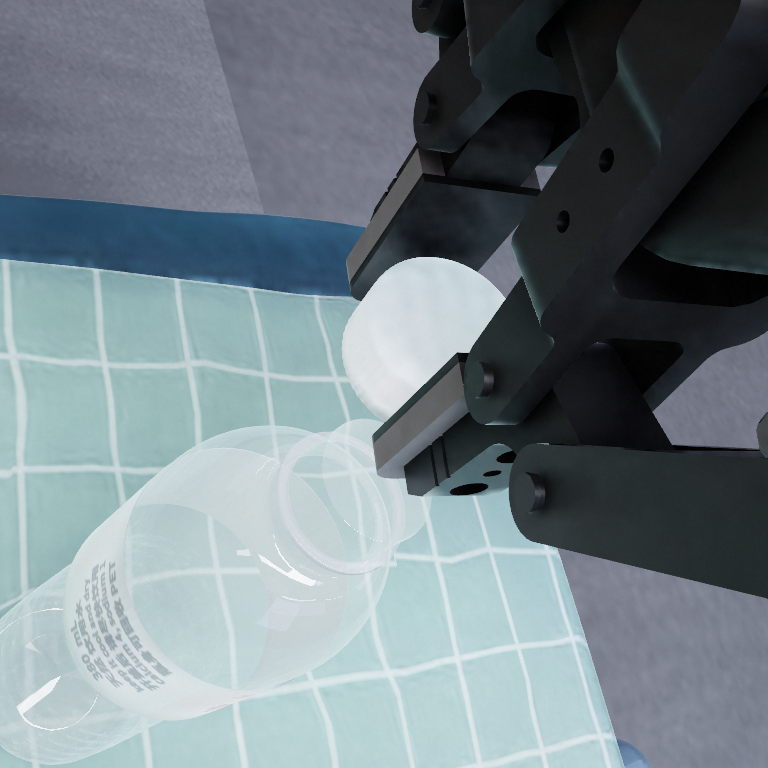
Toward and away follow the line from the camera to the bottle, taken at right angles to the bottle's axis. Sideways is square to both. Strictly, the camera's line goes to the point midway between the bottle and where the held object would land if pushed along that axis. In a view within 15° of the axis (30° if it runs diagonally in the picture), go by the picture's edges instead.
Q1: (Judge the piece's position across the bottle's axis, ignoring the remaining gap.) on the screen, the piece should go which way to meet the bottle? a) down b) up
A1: a
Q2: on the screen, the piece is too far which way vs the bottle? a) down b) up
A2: b
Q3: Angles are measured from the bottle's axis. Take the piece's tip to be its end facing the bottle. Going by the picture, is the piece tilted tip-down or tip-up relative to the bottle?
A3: tip-down
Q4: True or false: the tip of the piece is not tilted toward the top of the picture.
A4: True
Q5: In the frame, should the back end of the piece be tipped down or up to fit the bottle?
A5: down
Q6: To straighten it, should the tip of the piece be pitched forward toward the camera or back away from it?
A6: The tip should be pitched forward toward the camera.
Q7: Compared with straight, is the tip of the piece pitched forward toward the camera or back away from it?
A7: The tip is pitched back away from the camera.
